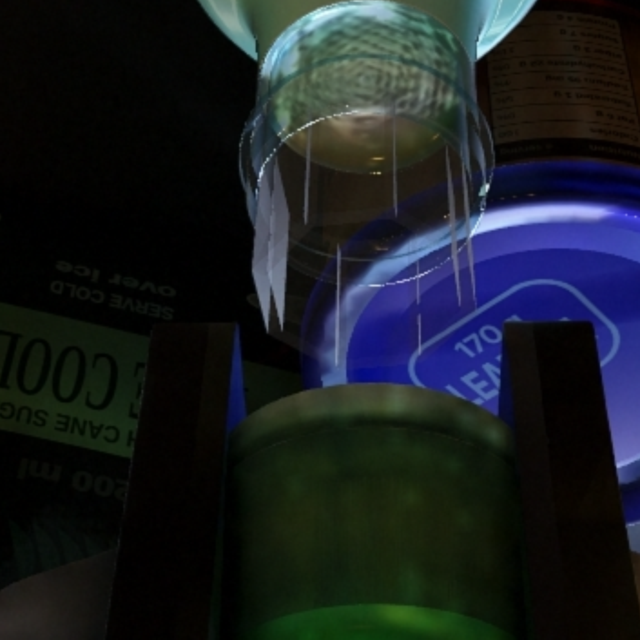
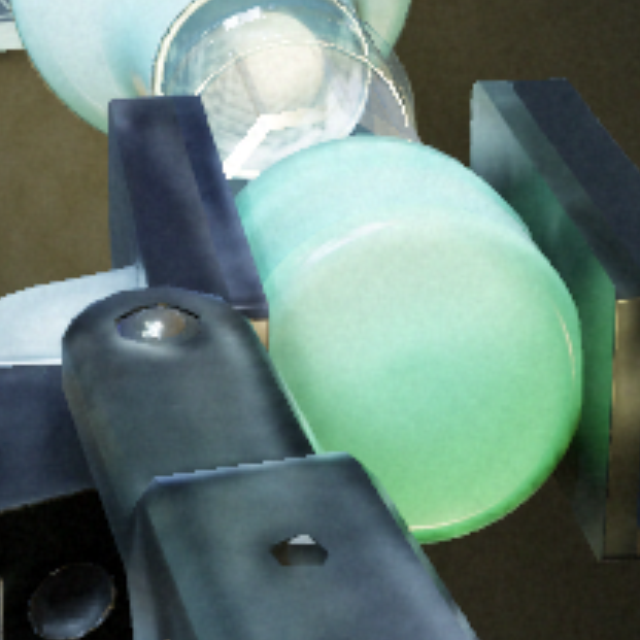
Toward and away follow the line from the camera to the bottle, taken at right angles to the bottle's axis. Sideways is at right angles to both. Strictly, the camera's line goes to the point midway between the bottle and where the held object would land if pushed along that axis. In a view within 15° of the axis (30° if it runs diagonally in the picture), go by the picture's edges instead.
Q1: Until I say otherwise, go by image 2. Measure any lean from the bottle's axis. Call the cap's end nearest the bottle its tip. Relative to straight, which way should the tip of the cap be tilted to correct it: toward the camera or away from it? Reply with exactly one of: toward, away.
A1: toward
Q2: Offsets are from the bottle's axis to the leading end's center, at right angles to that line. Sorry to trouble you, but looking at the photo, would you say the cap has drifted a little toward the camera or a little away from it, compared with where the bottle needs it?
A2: toward
